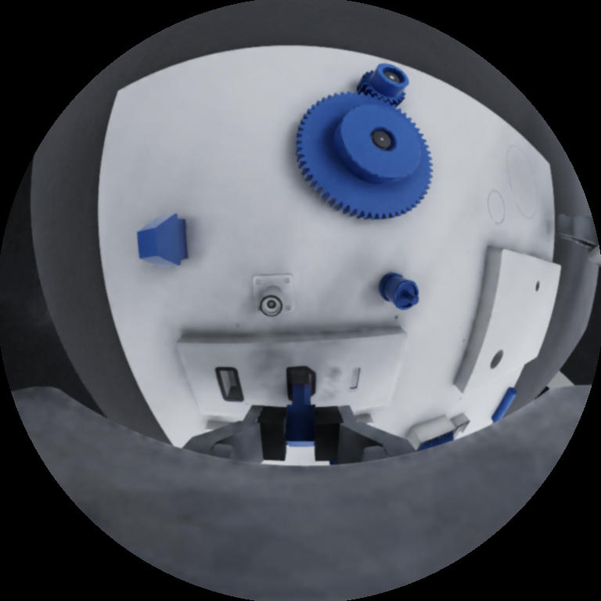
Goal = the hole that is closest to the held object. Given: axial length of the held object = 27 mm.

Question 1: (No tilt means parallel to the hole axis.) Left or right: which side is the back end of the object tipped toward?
Left
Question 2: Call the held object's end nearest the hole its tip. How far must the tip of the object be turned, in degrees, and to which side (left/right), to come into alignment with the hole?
6.3 degrees, left
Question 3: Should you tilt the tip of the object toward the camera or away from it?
away
